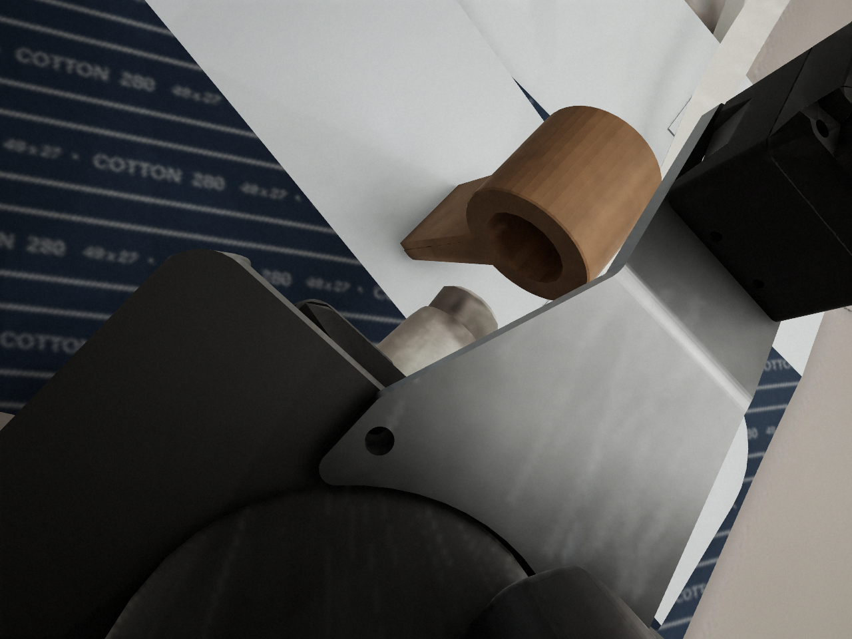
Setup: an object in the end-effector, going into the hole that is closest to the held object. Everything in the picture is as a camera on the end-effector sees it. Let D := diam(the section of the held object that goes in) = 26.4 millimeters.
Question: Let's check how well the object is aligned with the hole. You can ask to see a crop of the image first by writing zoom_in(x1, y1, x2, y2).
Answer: zoom_in(360, 190, 620, 450)
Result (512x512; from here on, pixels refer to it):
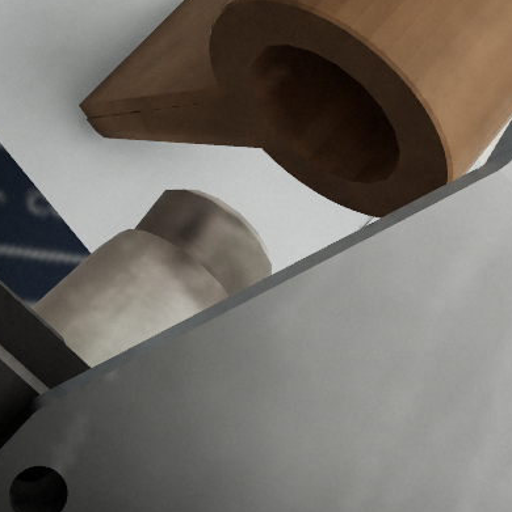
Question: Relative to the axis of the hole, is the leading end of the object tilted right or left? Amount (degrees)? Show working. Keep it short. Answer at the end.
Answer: Leading end at (221, 230)
20 mm back along its center line: (146, 320)
If it were straight, that would be at (141, 319)
The difference has a component of 4.1 px right
At about 6.44 px/mm, that's 4.1 / 6.44 = 0.6 mm
Its rear end leans asin(0.6 / 20) = 2° that way, so its leading end points left
Final answer: 2 degrees left
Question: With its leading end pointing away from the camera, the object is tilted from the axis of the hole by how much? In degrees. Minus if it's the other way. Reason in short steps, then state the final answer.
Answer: If it were straight, the object would be seen about 68° from end-on
It's seen about 65° from end-on
Its rear end leans 68 - 65 = 3° closer to the camera, so its leading end points farther from the camera
Final answer: 3
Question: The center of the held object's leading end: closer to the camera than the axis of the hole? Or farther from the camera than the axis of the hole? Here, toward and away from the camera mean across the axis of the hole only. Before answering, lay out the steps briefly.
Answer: Leading end at (221, 230), hole at (321, 116)
Gap along the axis ≈ 18.9 mm
Pushed straight in, it lands at (291, 152)
Its miss has a component of 46.3 px farther from the camera
Scale that way ≈ 3.05 px/mm
Offset = 46.3 / 3.05 = 15.2 mm
Final answer: farther
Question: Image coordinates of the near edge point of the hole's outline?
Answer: (355, 78)
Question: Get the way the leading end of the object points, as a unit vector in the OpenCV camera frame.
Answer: [0.61, -0.71, 0.36]
